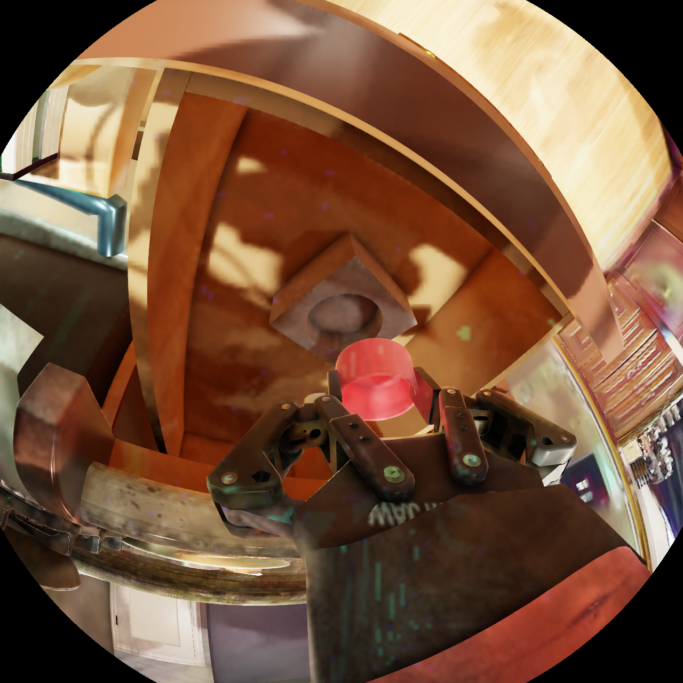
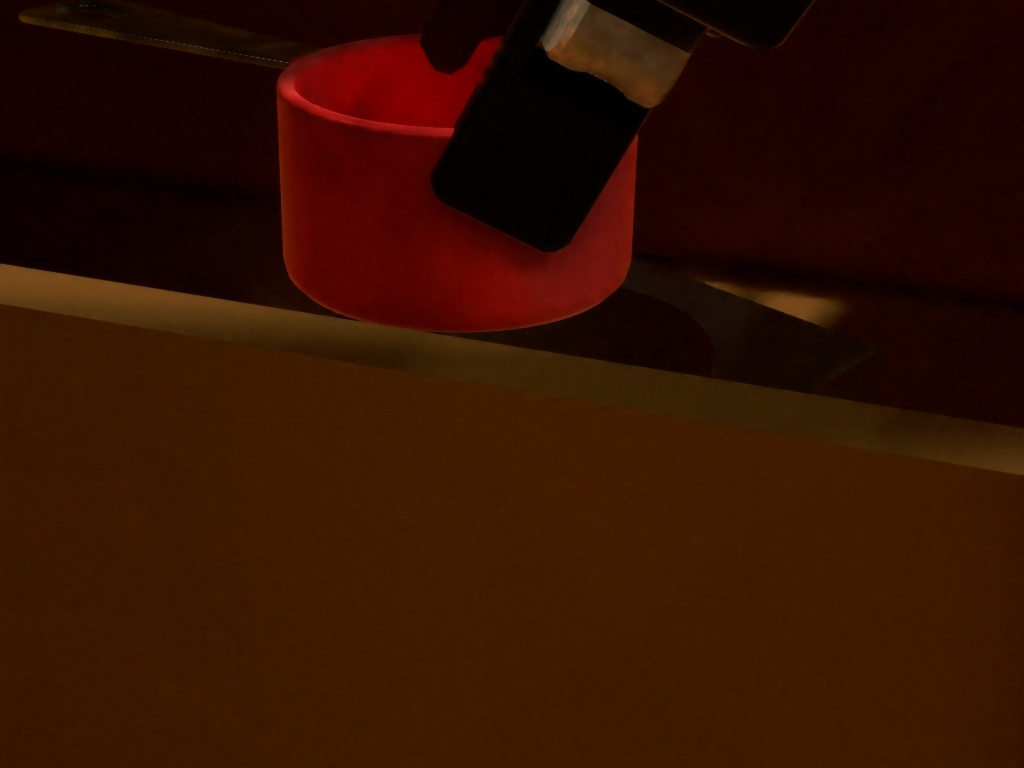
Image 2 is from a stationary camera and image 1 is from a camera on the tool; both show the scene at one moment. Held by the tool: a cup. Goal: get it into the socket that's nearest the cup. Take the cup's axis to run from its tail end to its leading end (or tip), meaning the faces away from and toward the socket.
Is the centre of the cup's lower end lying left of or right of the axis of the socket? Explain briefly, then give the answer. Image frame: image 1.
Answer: Leading end at [373, 363], socket at [344, 324]
Gap along the axis ≈ 24.5 mm
Pushed straight in, it lands at [368, 337]
Its miss has a component of 21.1 px right
Scale that way ≈ 1.36 px/mm
Offset = 21.1 / 1.36 = 15.5 mm
Final answer: right

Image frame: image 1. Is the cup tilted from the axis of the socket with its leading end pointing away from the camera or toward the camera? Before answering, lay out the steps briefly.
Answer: Leading end at [373, 363]
30 mm back along its center line: [376, 399]
If it were straight, that would be at [380, 400]
The difference has a component of 1.7 px toward the camera
At about 0.78 px/mm, that's 1.7 / 0.78 = 2.2 mm
Its tail end leans asin(2.2 / 30) = 4° that way, so its leading end points away from the camera
Final answer: away

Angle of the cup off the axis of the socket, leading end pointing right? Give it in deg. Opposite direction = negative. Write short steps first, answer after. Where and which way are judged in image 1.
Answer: Leading end at [373, 363]
30 mm back along its center line: [376, 399]
If it were straight, that would be at [380, 400]
The difference has a component of 4.0 px left
At about 1.59 px/mm, that's 4.0 / 1.59 = 2.5 mm
Its tail end leans asin(2.5 / 30) = 5° that way, so its leading end points right
Final answer: 5

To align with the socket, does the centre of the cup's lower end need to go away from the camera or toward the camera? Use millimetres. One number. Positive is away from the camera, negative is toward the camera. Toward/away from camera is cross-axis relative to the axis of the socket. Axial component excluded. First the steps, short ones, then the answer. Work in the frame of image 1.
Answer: Image 1: leading end at [373, 363], socket at [344, 324]
Image 2: leading end at [457, 276], socket at [545, 356]
Let g be the gap along the axis, d the offset away from image 1's camera, and s the offset to the right in image 1
s ≈ 15.4 mm
In image 1 it looks 29.0 mm out along the axis: 0.69 g + 0.72 d - 0.04 s = 29.0
In image 2 it looks 12.5 mm out along the axis: 0.88 g - 0.12 d - 0.45 s = 12.5
Solving: g = 24.5 mm, d = 17.7 mm
Final answer: -17.7
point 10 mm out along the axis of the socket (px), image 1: [345, 334]
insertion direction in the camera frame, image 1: [-0.08, -0.73, 0.68]
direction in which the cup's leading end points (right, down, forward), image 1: [0.01, -0.69, 0.72]
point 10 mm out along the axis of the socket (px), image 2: [543, 301]
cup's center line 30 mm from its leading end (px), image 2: [458, 85]
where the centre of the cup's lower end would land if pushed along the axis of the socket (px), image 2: [464, 416]

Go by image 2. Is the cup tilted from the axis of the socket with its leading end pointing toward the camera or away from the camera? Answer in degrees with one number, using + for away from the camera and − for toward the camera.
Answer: -6

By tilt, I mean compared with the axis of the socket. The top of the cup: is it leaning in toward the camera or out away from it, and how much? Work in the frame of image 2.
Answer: Out away from the camera, 6 degrees

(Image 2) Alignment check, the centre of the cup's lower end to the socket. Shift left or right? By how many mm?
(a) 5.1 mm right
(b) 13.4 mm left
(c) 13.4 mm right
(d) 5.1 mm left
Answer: c

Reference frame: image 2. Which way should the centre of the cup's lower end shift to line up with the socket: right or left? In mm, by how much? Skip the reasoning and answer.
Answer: right, 13.4 mm
